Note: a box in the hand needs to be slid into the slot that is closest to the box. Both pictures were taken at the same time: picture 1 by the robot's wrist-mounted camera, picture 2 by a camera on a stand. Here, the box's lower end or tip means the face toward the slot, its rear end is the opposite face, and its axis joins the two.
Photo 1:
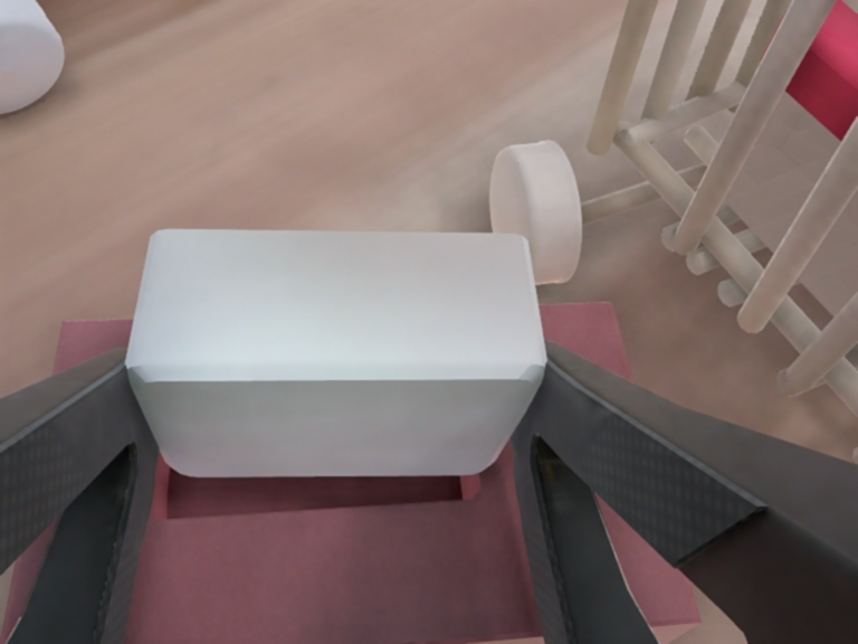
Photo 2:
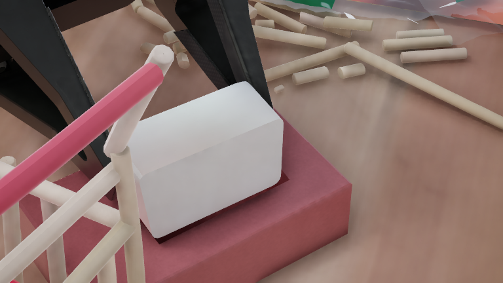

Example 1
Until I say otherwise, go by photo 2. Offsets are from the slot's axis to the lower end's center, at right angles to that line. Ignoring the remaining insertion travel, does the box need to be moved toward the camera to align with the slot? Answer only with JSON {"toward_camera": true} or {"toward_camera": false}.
{"toward_camera": false}
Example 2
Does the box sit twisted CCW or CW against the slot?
It sits twisted 3° CW.
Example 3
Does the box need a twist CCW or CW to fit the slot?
It needs a 3° twist CCW.
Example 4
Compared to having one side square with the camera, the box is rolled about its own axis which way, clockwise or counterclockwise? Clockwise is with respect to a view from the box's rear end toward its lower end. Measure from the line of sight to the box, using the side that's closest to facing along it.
Counterclockwise
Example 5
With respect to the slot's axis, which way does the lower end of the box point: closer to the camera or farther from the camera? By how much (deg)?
1° farther
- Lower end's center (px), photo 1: [339, 414]
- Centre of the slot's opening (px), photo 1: [312, 438]
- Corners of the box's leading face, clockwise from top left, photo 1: [198, 355], [477, 354], [489, 478], [181, 483]
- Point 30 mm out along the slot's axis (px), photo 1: [301, 338]
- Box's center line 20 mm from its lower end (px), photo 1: [336, 347]
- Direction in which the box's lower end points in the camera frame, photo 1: [-0.08, 0.56, 0.82]
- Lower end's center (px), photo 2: [199, 191]
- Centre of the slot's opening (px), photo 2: [207, 189]
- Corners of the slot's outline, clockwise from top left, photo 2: [122, 199], [252, 138], [291, 179], [159, 244]
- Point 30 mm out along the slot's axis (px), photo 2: [205, 125]
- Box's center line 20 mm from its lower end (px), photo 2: [198, 148]
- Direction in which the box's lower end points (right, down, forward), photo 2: [-0.01, 0.71, 0.70]
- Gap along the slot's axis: 4 mm
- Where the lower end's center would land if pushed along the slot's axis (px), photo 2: [200, 198]
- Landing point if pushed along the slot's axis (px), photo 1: [339, 424]
